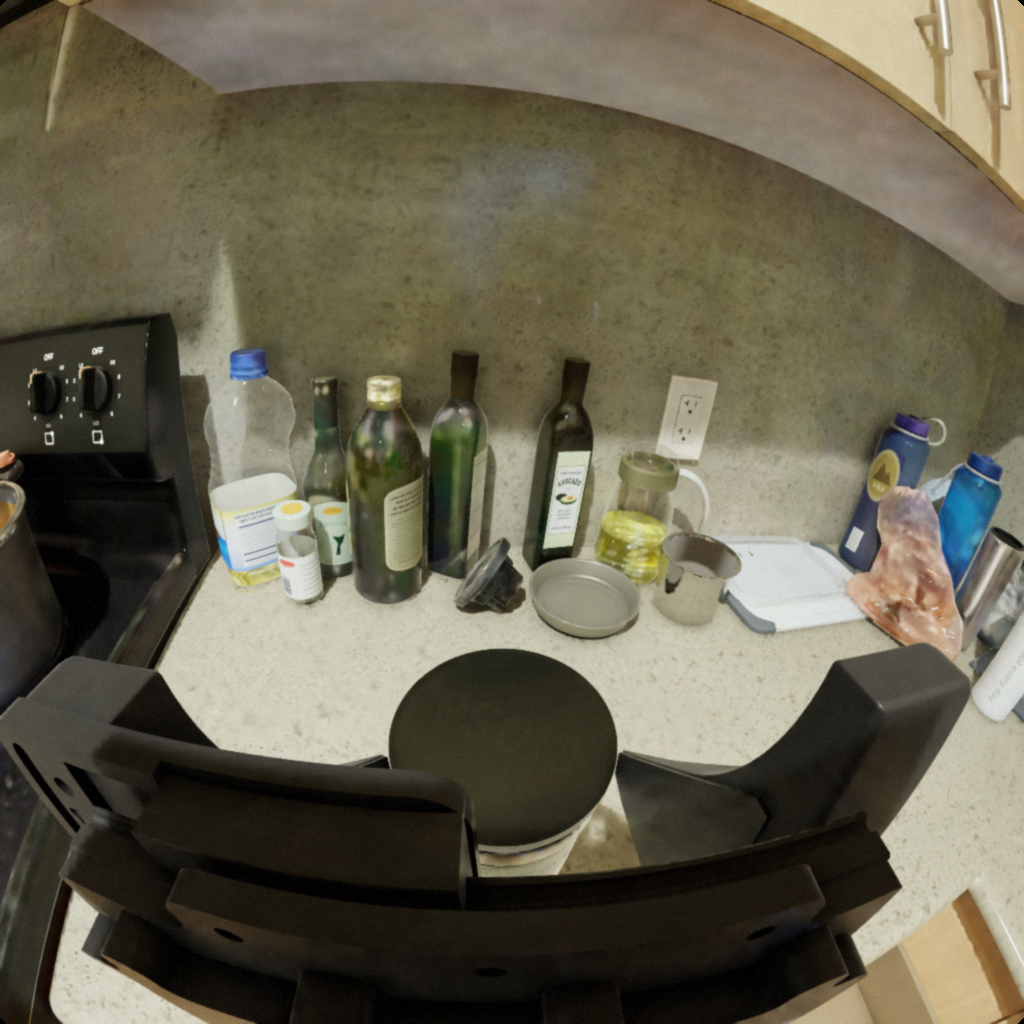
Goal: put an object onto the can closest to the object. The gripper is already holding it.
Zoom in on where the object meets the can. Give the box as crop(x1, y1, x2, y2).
crop(290, 590, 630, 930)
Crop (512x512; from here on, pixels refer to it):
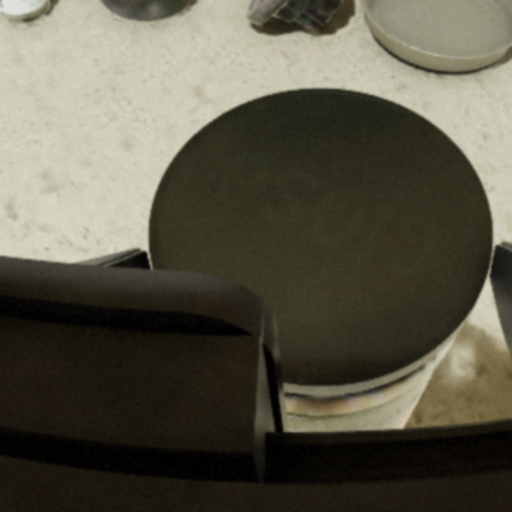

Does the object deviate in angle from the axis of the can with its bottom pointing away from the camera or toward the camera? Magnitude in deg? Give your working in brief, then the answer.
If it were straight, the object would be seen about 35° from end-on
It's seen about 26° from end-on
Its upper end leans 35 - 26 = 9° toward the camera, so its bottom points away from the camera
Answer: Away, 9 degrees

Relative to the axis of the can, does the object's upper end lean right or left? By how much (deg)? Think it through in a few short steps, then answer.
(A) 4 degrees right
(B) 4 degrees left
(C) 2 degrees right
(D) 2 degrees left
Bottom at (320, 237)
10 mm back along its center line: (320, 217)
If it were straight, that would be at (324, 212)
The difference has a component of 3.3 px left
At about 4.56 px/mm, that's 3.3 / 4.56 = 0.7 mm
Its upper end leans asin(0.7 / 10) = 4° that way, so its bottom points right
Answer: B

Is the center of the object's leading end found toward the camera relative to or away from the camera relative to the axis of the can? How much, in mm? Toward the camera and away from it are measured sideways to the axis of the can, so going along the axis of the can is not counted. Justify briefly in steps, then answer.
Bottom at (320, 237), can at (316, 260)
Gap along the axis ≈ 8.1 mm
Pushed straight on, it lands at (317, 255)
Its miss has a component of 5.3 px away from the camera
Scale that way ≈ 3.41 px/mm
Offset = 5.3 / 3.41 = 1.6 mm
Answer: Away, 1.6 mm

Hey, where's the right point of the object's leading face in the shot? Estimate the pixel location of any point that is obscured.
(487, 252)

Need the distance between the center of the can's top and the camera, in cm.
18.4 cm

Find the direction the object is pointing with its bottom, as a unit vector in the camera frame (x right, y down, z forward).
[-0.01, 0.81, 0.59]

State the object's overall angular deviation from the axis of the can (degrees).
9 degrees

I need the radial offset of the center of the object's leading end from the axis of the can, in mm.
1.6 mm
